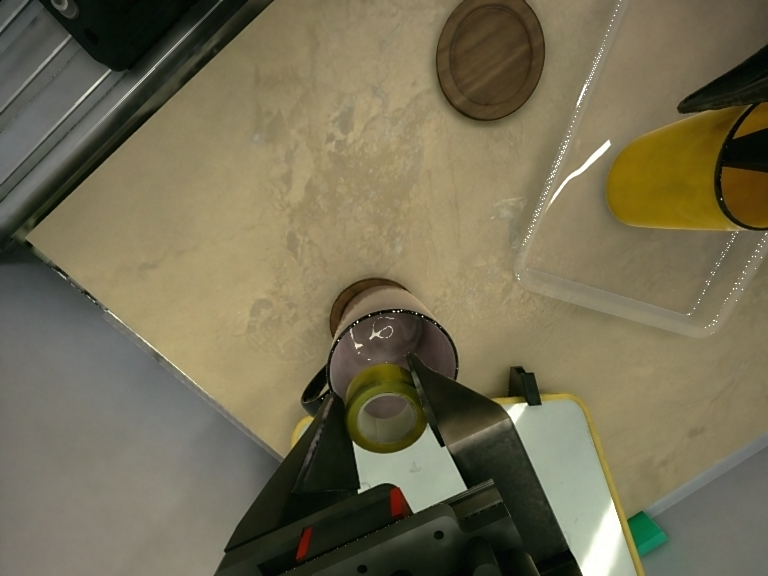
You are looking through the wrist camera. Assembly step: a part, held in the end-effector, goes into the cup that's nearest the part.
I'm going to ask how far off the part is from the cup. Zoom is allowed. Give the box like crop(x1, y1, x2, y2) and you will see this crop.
crop(230, 280, 520, 570)
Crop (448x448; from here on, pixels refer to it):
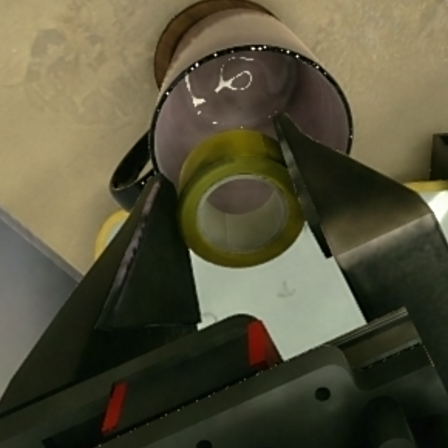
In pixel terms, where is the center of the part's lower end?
(238, 182)
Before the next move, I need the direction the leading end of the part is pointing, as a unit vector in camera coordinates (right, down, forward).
[-0.07, -0.24, 0.97]
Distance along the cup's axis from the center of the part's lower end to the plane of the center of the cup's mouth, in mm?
18.3 mm
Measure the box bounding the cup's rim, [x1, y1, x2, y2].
[155, 50, 347, 223]
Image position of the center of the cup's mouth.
(253, 141)
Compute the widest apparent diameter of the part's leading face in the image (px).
118 px
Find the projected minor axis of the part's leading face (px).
102 px
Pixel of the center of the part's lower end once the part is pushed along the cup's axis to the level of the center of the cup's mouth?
(235, 156)
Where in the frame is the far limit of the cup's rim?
(265, 222)
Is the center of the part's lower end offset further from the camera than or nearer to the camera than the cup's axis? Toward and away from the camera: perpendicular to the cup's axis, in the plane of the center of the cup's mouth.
Further
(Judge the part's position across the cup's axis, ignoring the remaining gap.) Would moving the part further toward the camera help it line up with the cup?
Yes
